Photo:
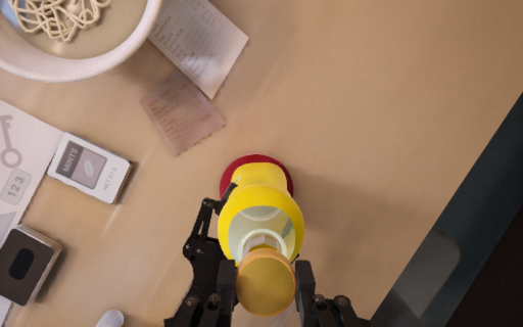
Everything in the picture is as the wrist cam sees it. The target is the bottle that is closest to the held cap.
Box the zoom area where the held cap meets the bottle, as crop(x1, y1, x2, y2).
crop(220, 200, 340, 320)
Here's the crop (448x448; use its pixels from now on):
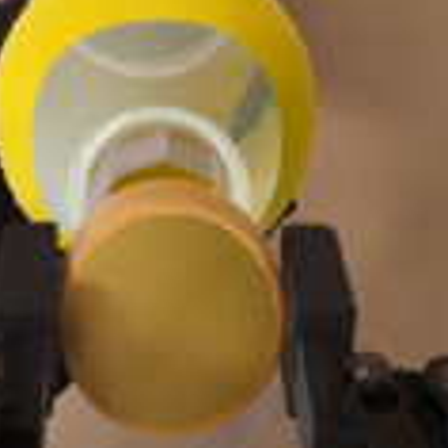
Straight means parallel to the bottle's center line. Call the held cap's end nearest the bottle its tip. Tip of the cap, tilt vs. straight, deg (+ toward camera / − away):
-12°
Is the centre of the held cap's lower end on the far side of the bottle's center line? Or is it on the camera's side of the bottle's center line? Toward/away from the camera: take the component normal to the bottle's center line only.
Camera's side
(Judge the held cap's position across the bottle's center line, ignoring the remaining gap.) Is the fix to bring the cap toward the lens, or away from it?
Away from the lens, 2.7 mm.
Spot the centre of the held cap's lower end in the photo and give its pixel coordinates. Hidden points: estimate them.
[167, 290]
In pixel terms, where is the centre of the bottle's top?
[161, 229]
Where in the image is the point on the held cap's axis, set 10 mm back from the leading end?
[170, 308]
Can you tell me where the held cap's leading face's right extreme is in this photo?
[276, 282]
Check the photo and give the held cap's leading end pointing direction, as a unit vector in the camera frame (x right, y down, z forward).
[-0.03, 0.08, 1.00]
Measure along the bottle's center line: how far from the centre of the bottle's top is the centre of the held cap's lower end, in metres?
0.0279 m
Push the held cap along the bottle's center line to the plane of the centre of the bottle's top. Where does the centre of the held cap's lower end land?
[162, 213]
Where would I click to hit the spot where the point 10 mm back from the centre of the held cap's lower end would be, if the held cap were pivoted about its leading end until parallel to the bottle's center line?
[169, 323]
